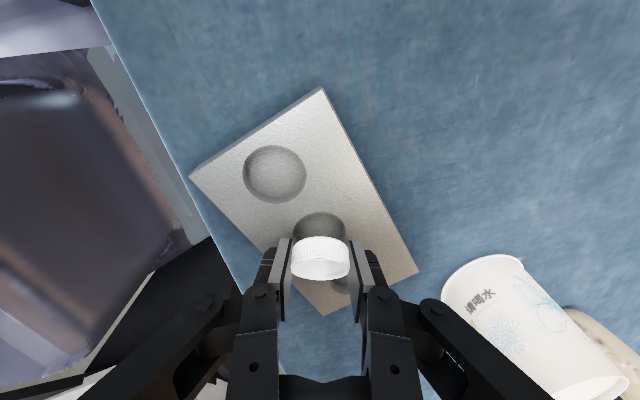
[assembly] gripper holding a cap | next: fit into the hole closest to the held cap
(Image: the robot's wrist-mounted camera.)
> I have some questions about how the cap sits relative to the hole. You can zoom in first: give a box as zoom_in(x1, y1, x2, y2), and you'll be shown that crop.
zoom_in(250, 180, 370, 300)
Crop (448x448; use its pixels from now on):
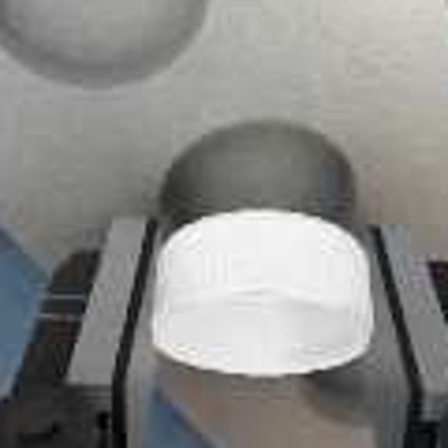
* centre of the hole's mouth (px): [258, 205]
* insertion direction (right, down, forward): [-0.09, -0.48, 0.87]
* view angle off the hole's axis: 37 deg
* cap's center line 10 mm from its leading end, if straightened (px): [269, 299]
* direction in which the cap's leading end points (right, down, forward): [0.01, -0.80, 0.60]
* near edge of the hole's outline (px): [246, 120]
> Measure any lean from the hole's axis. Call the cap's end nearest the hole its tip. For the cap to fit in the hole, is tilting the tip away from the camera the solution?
Yes
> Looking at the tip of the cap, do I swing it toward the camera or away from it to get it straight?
Away
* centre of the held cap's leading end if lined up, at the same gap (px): [266, 253]
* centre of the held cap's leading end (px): [262, 253]
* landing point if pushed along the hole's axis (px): [255, 204]
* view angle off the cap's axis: 64 deg
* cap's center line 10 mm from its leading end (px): [261, 316]
